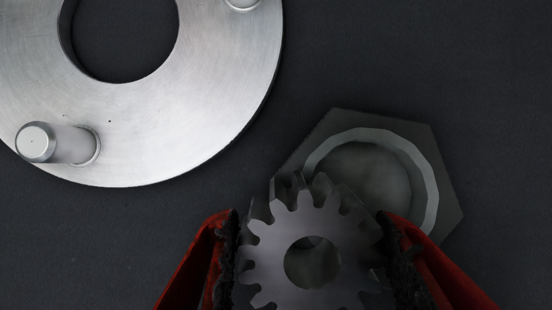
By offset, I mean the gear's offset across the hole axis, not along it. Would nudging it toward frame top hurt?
No
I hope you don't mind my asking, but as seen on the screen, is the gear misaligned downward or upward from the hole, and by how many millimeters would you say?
Downward, 10 mm
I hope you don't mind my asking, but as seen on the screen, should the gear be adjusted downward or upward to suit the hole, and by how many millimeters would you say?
Upward, 10 mm
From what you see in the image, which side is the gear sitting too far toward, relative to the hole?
The left
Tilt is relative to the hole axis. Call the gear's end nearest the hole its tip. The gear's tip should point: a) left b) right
b
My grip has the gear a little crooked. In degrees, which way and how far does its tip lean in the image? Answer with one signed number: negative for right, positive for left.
2°
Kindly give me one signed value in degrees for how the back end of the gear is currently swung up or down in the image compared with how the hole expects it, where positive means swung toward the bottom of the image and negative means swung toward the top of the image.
+10°
